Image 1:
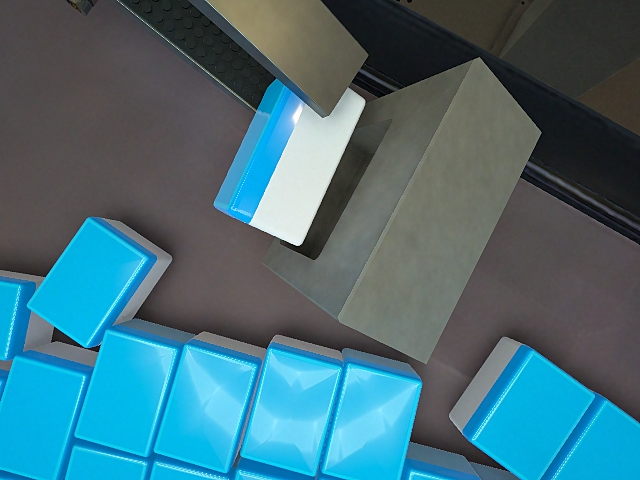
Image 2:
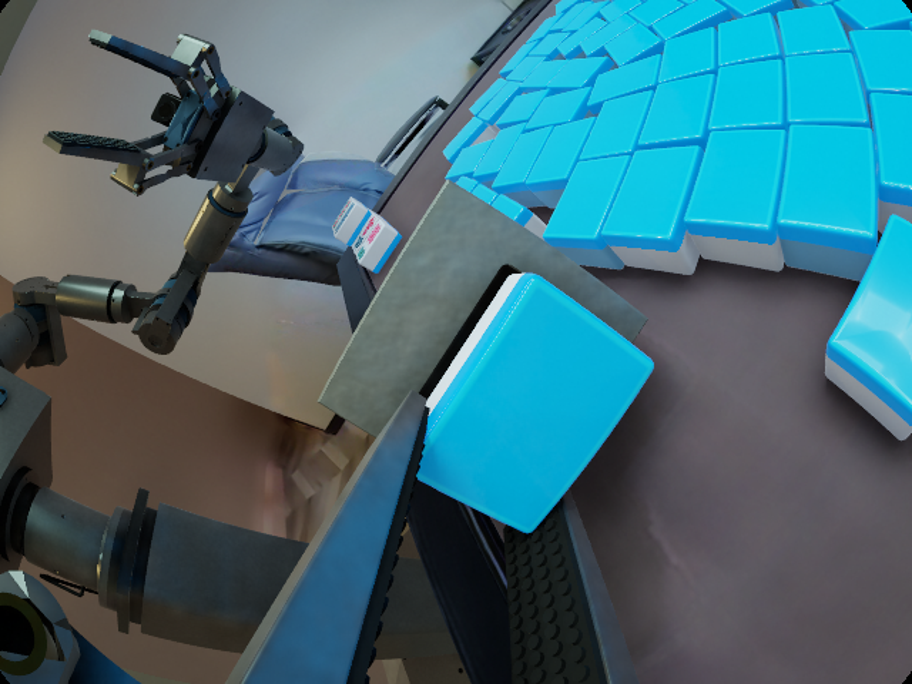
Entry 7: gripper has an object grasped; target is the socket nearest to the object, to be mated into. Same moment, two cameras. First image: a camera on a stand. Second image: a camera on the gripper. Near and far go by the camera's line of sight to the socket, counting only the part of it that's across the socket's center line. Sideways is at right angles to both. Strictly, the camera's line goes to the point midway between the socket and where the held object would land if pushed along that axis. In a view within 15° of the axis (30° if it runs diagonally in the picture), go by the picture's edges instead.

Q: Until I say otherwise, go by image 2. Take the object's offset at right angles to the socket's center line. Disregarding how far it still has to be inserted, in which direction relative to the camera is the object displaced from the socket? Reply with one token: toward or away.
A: away
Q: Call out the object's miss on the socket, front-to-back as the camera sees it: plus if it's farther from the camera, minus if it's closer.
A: +1.7 mm
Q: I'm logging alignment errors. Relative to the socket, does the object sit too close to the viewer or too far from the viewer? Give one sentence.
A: It sits too far from the viewer.
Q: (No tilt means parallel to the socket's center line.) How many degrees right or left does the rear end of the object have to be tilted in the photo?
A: 5° left.
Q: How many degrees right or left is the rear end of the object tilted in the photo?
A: 5° right.
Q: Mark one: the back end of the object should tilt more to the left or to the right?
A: left
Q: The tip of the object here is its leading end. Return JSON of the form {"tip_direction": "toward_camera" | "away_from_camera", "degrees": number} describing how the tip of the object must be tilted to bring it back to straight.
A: {"tip_direction": "toward_camera", "degrees": 2}
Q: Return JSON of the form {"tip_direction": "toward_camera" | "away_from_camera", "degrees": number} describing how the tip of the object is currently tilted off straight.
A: {"tip_direction": "away_from_camera", "degrees": 2}
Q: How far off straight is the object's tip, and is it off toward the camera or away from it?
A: 2°, away from the camera
